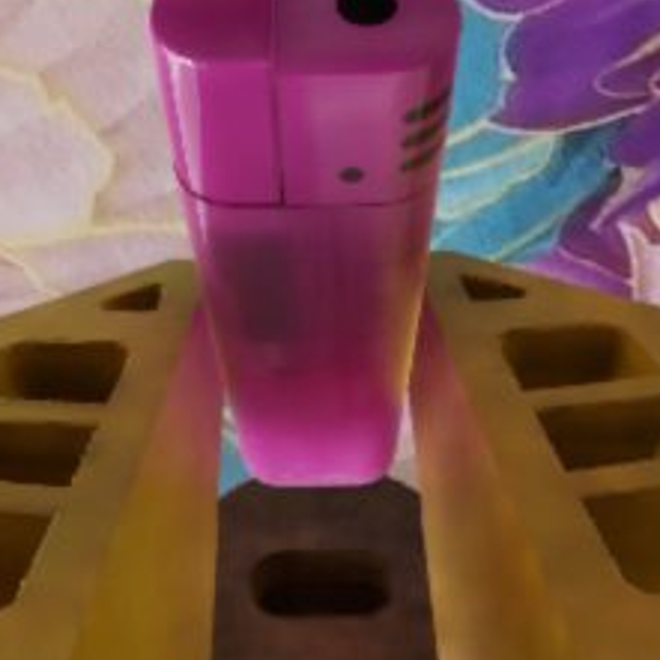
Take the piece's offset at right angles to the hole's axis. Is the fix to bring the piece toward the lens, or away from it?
Toward the lens, 9.8 mm.
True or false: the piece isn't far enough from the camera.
False
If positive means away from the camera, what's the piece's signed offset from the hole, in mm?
+9.8 mm
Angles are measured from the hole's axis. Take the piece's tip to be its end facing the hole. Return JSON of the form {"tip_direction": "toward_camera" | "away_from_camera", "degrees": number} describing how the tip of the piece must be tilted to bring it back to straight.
{"tip_direction": "toward_camera", "degrees": 14}
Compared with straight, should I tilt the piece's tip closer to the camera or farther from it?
Closer to the camera.
